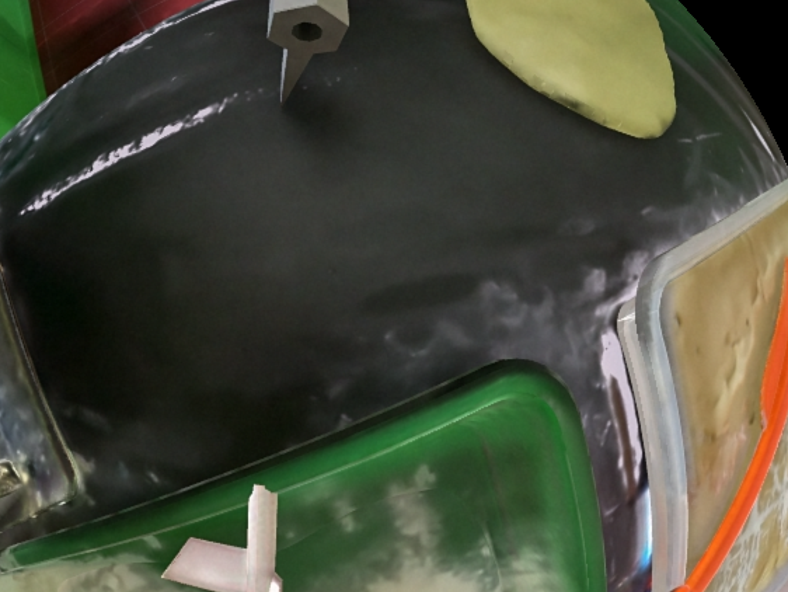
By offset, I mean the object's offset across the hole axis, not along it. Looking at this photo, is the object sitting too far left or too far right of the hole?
It's sitting too far left.
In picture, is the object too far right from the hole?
No
